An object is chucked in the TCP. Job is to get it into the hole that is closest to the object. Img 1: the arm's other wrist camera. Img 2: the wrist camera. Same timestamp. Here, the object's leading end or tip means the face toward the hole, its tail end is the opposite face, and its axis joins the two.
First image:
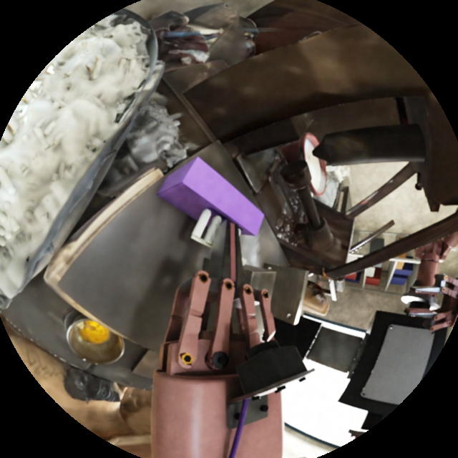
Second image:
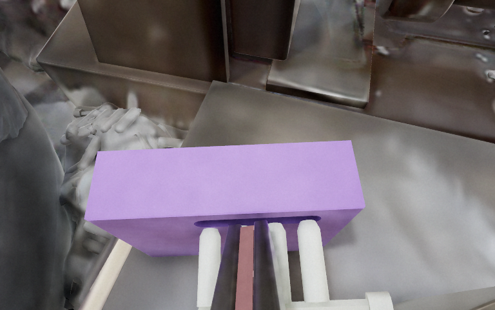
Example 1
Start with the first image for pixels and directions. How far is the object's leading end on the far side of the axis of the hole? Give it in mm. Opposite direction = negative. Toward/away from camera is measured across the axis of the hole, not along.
3
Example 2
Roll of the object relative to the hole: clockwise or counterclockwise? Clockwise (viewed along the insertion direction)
counterclockwise
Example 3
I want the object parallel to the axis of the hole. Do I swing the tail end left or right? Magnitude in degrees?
right, 1 degree
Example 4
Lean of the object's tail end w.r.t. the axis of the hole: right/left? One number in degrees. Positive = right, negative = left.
-1
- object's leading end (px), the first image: [223, 220]
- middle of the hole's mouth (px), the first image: [226, 219]
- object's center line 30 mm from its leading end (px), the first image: [211, 246]
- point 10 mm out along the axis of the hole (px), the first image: [222, 228]
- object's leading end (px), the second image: [257, 225]
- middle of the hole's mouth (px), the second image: [257, 221]
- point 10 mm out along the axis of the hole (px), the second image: [259, 248]
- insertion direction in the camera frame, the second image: [-0.04, -0.89, 0.45]
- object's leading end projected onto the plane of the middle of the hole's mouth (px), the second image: [257, 224]
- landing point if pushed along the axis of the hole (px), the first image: [223, 219]
